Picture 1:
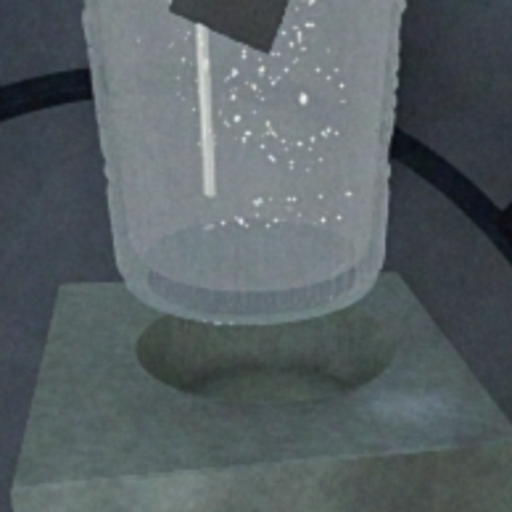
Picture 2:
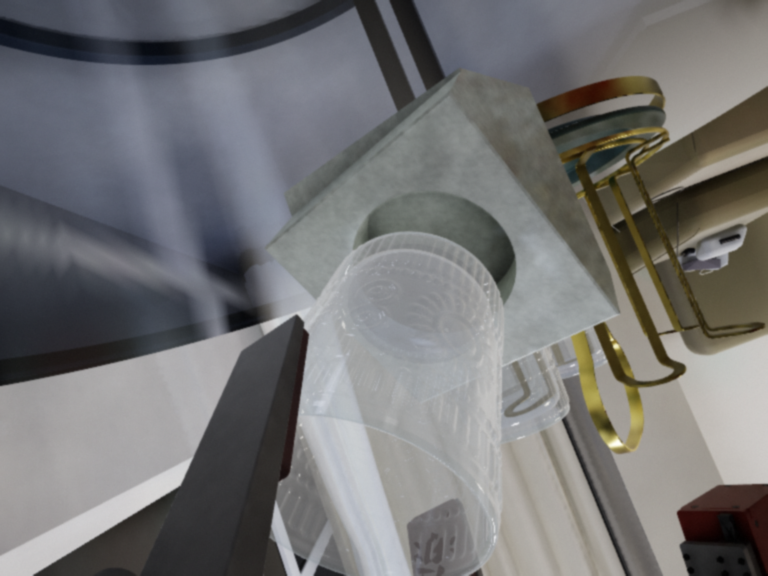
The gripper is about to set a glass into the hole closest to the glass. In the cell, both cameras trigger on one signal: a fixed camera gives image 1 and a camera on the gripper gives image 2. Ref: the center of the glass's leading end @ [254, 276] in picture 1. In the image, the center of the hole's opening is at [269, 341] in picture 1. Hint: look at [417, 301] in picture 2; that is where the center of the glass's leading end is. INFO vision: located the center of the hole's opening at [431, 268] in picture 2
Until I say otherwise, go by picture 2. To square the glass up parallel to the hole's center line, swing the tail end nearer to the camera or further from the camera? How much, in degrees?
nearer, 1°
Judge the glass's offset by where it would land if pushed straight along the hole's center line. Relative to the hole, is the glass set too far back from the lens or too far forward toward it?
Too far back from the lens, 5 mm.
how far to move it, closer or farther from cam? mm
closer, 5 mm
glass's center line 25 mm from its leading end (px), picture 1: [252, 189]
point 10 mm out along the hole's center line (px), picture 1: [269, 310]
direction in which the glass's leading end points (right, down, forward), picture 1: [-0.06, 0.92, 0.39]
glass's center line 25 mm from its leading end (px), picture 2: [405, 339]
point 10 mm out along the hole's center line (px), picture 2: [427, 280]
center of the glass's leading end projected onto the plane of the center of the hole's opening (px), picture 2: [425, 275]
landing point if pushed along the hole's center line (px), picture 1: [254, 344]
